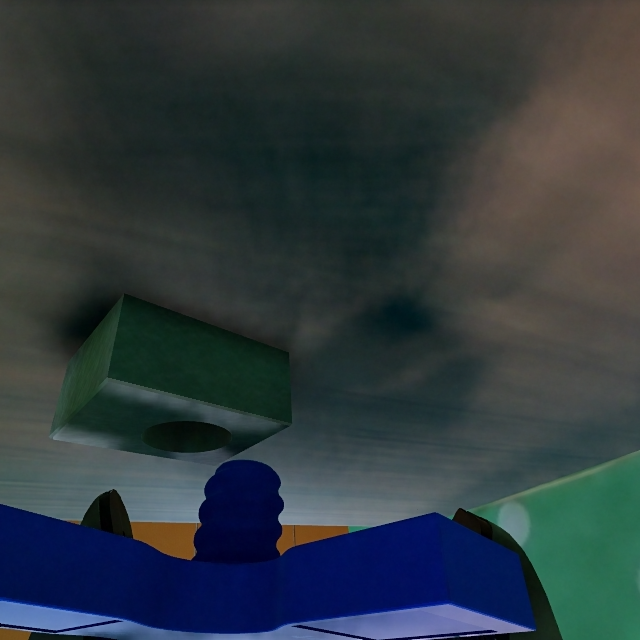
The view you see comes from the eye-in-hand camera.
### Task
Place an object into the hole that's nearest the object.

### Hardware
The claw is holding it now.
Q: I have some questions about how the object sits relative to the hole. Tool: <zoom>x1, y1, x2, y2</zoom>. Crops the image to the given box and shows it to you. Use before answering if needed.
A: <zoom>40, 270, 410, 640</zoom>
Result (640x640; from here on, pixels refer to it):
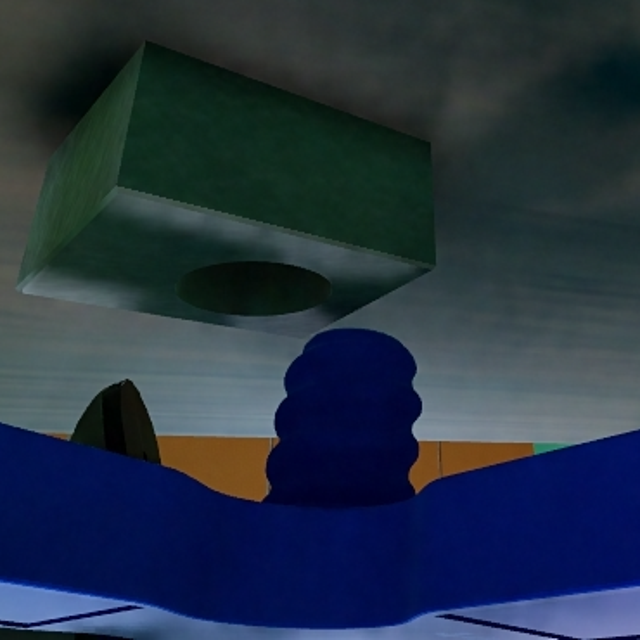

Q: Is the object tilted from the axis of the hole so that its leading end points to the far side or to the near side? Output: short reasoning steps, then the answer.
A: If it were straight, the object would be seen about 73° from end-on
It's seen about 68° from end-on
Its back end leans 73 - 68 = 5° to the near side, so its leading end points to the far side
Answer: Far side

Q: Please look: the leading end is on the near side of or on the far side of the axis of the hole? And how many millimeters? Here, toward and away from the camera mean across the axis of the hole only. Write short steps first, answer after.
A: Leading end at (359, 348), hole at (255, 290)
Gap along the axis ≈ 5.4 mm
Pushed straight in, it lands at (359, 315)
Its miss has a component of 25.6 px to the far side
Scale that way ≈ 2.2 px/mm
Offset = 25.6 / 2.2 = 11.6 mm
Answer: 11.6 mm to the far side

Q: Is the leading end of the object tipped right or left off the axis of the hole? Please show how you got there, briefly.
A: Leading end at (359, 348)
30 mm back along its center line: (333, 559)
If it were straight, that would be at (356, 562)
The difference has a component of 24.4 px left
At about 7.28 px/mm, that's 24.4 / 7.28 = 3.4 mm
Its back end leans asin(3.4 / 30) = 7° that way, so its leading end points right
Answer: Right

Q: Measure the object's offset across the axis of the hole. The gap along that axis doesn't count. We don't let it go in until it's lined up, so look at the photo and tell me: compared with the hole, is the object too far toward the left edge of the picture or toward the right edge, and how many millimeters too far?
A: Toward the right edge, 16.3 mm

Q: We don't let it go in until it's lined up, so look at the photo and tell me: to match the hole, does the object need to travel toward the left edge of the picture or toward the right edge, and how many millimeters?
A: Toward the left edge, 16.3 mm
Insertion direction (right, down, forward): [-0.08, -0.82, 0.56]
